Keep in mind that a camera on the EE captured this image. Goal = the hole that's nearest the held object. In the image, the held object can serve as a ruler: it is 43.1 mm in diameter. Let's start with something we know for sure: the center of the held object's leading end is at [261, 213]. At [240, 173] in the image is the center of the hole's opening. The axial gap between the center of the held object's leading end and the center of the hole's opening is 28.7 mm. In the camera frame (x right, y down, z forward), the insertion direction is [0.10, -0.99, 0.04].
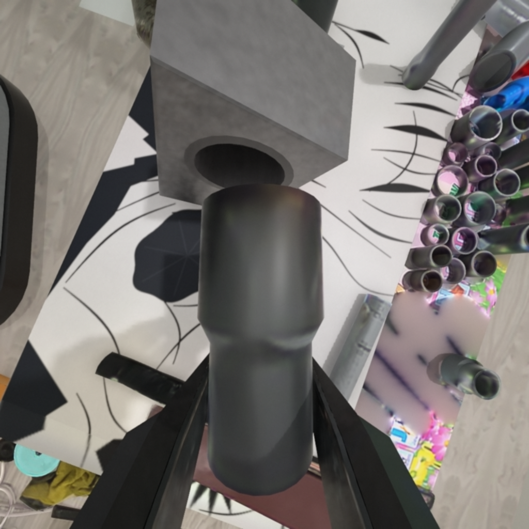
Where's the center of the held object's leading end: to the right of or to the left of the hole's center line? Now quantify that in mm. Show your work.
Leading end at [261, 213], hole at [240, 173]
Gap along the axis ≈ 28.7 mm
Pushed straight in, it lands at [269, 140]
Its miss has a component of 24.4 px to the right
Scale that way ≈ 2.21 px/mm
Offset = 24.4 / 2.21 = 11.0 mm
Final answer: right, 11.0 mm
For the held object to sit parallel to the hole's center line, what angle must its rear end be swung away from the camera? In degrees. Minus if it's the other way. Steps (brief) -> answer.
Leading end at [261, 213]
50 mm back along its center line: [261, 352]
If it were straight, that would be at [248, 347]
The difference has a component of 4.7 px nearer to the camera
At about 1.17 px/mm, that's 4.7 / 1.17 = 4.0 mm
Its rear end leans asin(4.0 / 50) = 5° that way, so its leading end points further from the camera
Final answer: +5
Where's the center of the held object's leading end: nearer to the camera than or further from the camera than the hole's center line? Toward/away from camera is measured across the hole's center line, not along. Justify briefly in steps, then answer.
Leading end at [261, 213], hole at [240, 173]
Gap along the axis ≈ 28.7 mm
Pushed straight in, it lands at [269, 140]
Its miss has a component of 36.5 px nearer to the camera
Scale that way ≈ 1.27 px/mm
Offset = 36.5 / 1.27 = 28.7 mm
Final answer: nearer
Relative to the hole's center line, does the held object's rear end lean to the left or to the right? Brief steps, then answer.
Leading end at [261, 213]
50 mm back along its center line: [261, 352]
If it were straight, that would be at [248, 347]
The difference has a component of 12.1 px to the right
At about 2.78 px/mm, that's 12.1 / 2.78 = 4.4 mm
Its rear end leans asin(4.4 / 50) = 5° that way, so its leading end points to the left
Final answer: right
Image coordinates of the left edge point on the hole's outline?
[194, 166]
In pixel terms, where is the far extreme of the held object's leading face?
[257, 230]
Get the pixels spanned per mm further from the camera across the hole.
1.0
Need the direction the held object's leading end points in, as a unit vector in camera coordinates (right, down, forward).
[0.00, -0.99, 0.11]
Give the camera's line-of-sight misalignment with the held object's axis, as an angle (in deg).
69°
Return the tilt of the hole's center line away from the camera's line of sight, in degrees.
63°
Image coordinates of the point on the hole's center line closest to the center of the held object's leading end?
[235, 227]
